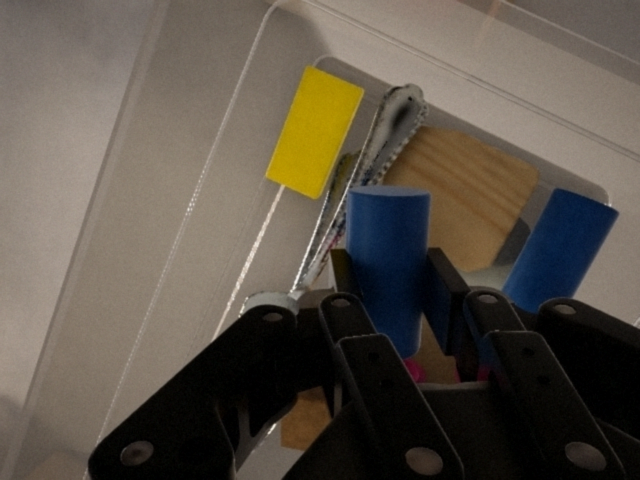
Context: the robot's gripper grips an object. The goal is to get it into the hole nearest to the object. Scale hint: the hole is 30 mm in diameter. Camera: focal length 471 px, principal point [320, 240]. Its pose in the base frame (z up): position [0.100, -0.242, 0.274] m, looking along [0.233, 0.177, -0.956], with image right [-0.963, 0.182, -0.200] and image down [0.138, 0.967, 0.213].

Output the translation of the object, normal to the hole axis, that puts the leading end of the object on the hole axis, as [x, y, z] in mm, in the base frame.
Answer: [0.2, -0.1, -2.0]
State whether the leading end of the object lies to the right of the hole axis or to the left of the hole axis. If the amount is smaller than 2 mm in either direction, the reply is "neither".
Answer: neither
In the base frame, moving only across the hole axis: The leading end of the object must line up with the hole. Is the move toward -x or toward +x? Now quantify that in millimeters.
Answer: +x, 0.2 mm
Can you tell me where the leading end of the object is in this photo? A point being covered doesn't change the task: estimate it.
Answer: [380, 344]
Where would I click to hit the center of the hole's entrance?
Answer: [378, 370]
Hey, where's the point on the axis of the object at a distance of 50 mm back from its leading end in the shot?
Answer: [387, 212]
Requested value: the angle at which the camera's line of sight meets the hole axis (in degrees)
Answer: 62°
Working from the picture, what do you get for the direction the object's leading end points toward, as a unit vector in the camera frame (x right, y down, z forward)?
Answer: [-0.02, 0.97, 0.24]
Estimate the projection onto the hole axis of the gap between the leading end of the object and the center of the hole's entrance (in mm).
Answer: 11.9 mm
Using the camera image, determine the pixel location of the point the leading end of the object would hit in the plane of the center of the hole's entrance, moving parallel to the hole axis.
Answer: [378, 373]
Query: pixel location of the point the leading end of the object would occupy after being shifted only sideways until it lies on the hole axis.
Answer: [380, 341]
